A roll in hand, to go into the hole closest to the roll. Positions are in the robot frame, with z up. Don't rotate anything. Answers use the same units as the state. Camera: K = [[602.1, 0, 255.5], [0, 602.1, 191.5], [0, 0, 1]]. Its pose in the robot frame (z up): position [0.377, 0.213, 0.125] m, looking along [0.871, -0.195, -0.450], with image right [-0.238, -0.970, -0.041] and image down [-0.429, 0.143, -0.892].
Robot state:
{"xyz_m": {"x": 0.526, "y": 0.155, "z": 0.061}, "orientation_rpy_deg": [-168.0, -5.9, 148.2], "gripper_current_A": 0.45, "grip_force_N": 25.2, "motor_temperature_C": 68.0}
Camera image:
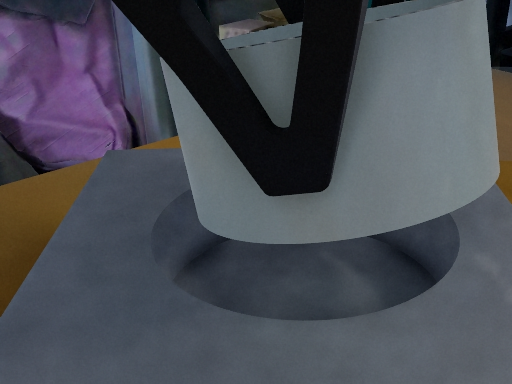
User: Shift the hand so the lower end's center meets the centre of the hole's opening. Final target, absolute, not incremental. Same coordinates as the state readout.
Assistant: {"x": 0.527, "y": 0.167, "z": 0.049}
